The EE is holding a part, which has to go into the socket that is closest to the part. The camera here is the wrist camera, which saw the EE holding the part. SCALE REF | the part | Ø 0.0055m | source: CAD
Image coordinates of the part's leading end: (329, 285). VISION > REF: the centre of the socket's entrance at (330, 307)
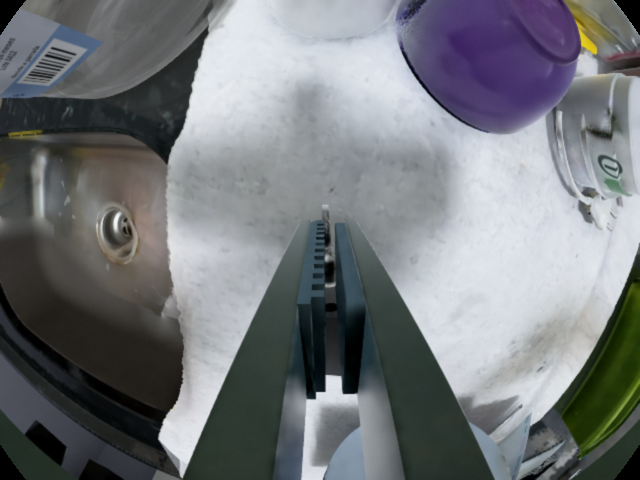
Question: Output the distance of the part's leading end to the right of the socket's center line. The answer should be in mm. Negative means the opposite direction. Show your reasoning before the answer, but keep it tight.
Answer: Leading end at (329, 285), socket at (330, 307)
Gap along the axis ≈ 9.5 mm
Pushed straight in, it lands at (330, 310)
Its miss has a component of 0.5 px to the left
Scale that way ≈ 2.87 px/mm
Offset = 0.5 / 2.87 = 0.2 mm
Answer: -0.2
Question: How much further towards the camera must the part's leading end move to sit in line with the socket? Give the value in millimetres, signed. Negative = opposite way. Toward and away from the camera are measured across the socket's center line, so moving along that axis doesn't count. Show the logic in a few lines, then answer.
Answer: Leading end at (329, 285), socket at (330, 307)
Gap along the axis ≈ 9.5 mm
Pushed straight in, it lands at (330, 310)
Its miss has a component of 2.8 px nearer to the camera
Scale that way ≈ 1.43 px/mm
Offset = 2.8 / 1.43 = 2.0 mm
Answer: -2.0
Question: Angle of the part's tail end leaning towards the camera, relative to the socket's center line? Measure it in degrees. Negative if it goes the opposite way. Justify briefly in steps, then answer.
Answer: If it were straight, the part would be seen about 65° from end-on
It's seen about 62° from end-on
Its tail end leans 65 - 62 = 3° nearer to the camera, so its leading end points further from the camera
Answer: 3
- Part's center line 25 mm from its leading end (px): (325, 210)
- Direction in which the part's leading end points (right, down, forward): [0.05, 0.95, 0.30]
